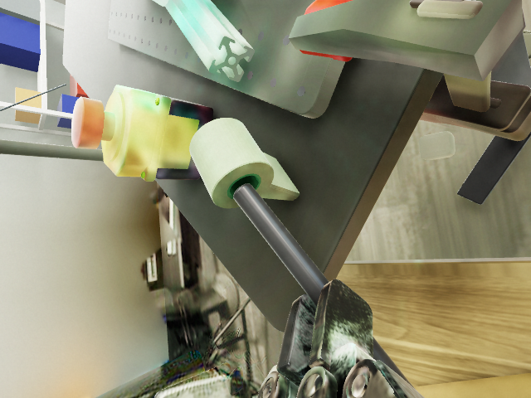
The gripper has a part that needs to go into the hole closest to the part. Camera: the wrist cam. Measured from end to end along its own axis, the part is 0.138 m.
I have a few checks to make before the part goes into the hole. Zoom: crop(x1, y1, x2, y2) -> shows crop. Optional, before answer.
crop(190, 150, 290, 250)
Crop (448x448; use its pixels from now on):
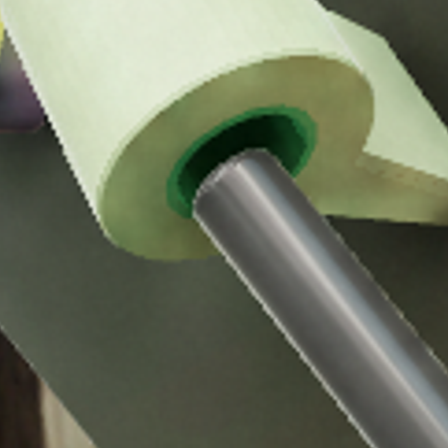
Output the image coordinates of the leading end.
(226, 175)
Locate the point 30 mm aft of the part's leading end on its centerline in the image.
(392, 386)
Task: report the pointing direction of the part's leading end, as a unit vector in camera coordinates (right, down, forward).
[-0.61, -0.75, 0.25]
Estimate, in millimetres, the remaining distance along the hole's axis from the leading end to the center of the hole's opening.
2.6 mm
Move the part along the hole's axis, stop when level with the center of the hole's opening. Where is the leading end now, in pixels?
(216, 158)
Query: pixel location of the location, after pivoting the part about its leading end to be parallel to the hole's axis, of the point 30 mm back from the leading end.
(349, 395)
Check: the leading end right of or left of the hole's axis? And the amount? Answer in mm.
left, 2.2 mm
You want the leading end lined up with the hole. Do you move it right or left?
right
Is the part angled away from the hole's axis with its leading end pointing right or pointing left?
left
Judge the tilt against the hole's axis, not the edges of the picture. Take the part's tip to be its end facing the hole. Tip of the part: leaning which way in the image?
Left
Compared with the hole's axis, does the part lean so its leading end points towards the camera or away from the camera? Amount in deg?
towards, 13.4°
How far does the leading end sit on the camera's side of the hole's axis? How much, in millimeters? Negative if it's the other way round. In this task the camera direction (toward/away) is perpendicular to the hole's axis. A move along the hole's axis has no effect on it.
3.9
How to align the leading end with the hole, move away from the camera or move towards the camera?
away
